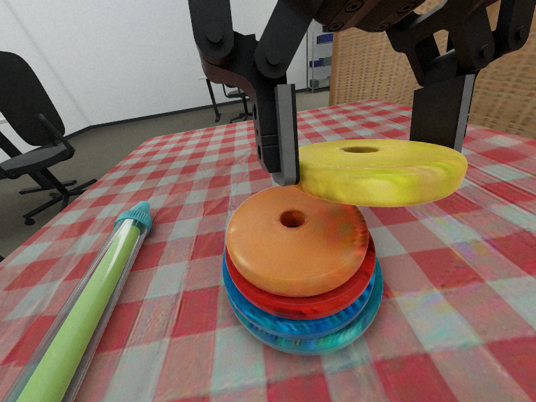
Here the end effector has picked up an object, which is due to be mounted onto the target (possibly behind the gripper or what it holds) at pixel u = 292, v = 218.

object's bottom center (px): [357, 176]
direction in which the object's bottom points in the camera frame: [0.08, 0.90, 0.42]
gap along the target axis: 25.5 mm
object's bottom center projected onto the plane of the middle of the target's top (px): [351, 212]
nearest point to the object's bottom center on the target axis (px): [290, 184]
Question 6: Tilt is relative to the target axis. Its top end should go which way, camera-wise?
Toward the camera.
